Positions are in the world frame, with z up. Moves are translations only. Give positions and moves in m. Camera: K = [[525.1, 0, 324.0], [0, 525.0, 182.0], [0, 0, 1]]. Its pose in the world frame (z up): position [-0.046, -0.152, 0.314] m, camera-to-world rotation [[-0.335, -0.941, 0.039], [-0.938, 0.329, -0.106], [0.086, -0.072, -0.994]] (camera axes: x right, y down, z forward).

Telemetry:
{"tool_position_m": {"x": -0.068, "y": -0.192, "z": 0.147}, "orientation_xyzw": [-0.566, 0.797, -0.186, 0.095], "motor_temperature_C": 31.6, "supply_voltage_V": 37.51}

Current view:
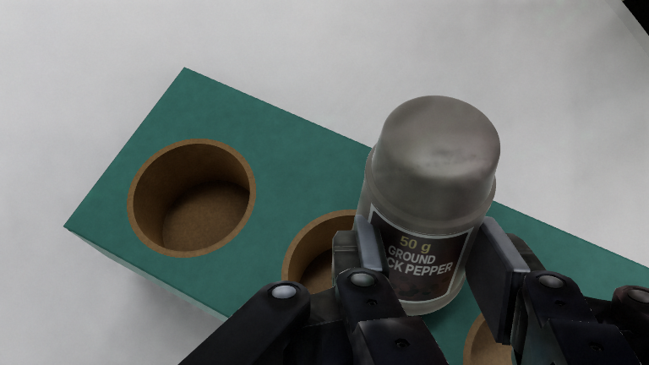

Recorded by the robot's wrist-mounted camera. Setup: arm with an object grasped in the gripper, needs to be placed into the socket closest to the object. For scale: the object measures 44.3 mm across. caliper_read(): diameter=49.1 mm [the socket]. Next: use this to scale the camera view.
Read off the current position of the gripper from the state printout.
{"x": -0.068, "y": -0.192, "z": 0.147}
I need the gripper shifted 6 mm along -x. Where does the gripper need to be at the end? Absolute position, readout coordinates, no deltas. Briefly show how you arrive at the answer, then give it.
Now at {"x": -0.068, "y": -0.192, "z": 0.147}
Move by {"x": -0.006, "y": 0.000, "z": 0.000}
x: -0.068 - 0.006 = -0.074
y: -0.192 + 0.000 = -0.192
z: 0.147 + 0.000 = 0.147
Answer: {"x": -0.074, "y": -0.192, "z": 0.147}
